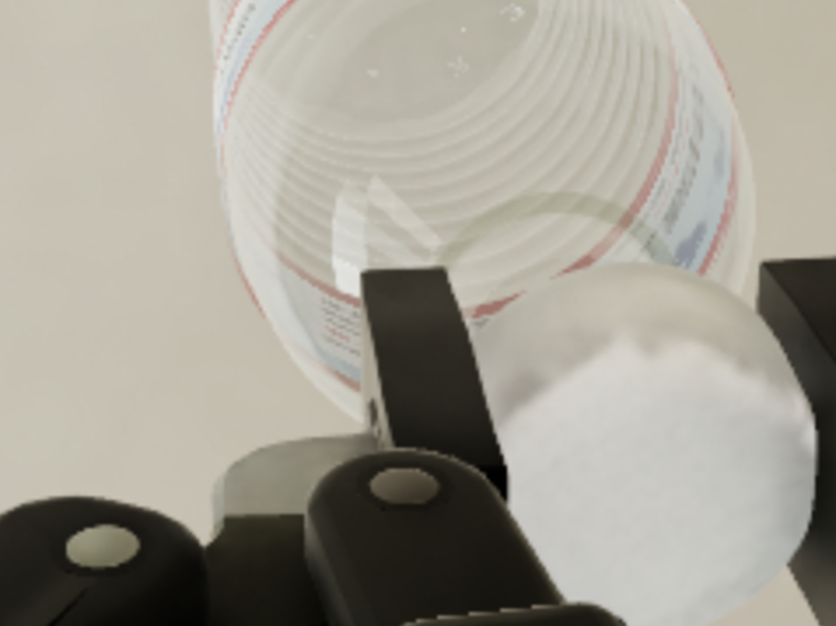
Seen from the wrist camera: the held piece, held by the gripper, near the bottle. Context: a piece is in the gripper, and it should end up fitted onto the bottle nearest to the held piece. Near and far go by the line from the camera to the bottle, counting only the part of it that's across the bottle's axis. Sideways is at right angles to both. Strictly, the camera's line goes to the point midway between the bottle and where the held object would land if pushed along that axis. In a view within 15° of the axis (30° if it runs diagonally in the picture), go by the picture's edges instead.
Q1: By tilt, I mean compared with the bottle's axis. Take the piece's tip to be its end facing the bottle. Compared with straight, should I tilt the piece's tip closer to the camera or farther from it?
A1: Farther from the camera.

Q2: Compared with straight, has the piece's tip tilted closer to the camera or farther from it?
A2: Closer to the camera.

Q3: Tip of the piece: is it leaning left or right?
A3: Right.

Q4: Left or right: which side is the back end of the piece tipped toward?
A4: Left

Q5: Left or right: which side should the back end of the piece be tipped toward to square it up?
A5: Right

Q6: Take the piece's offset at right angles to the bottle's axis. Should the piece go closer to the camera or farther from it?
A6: Farther

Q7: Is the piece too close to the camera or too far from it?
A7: Too close

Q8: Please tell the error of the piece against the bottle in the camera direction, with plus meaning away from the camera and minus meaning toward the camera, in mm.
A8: -10 mm
